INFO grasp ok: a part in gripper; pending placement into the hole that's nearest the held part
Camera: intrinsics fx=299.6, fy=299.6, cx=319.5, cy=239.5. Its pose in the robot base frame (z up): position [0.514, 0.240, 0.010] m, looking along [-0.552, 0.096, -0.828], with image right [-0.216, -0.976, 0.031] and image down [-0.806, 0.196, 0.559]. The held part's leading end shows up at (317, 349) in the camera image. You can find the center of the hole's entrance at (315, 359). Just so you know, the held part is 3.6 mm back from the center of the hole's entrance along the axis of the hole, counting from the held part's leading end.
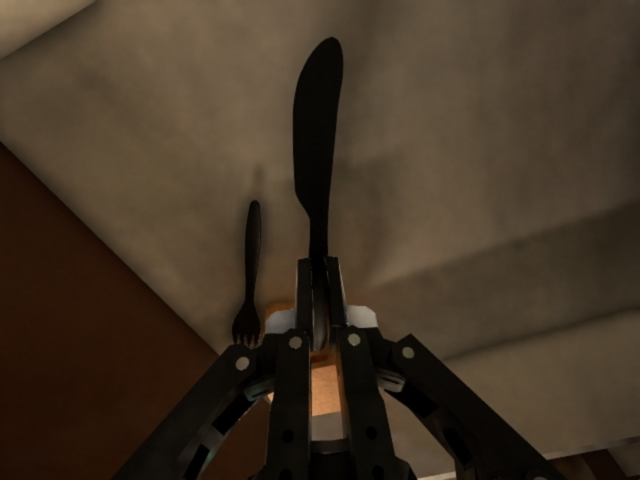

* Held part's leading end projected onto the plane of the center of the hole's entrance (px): (318, 353)
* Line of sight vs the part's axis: 36 deg
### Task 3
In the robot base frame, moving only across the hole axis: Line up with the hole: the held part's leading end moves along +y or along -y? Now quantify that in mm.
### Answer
+y, 2 mm
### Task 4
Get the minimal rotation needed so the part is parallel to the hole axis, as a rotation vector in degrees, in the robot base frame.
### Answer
[0, 0, 13]
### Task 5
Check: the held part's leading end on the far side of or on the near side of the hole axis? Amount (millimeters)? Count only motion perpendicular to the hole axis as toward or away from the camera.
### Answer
Far side, 3 mm
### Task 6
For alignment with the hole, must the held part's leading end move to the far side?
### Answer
No
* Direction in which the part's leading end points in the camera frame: [0.00, 0.83, 0.56]
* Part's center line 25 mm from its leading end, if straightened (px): (308, 323)
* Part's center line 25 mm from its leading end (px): (317, 322)
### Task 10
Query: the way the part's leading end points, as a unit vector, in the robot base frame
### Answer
[-0.98, 0.22, 0.00]
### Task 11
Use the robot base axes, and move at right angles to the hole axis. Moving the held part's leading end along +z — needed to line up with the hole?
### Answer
Yes
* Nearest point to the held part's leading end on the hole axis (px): (314, 355)
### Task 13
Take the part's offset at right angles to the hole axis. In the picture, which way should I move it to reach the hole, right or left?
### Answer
left
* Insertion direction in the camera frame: [0.22, 0.81, 0.55]
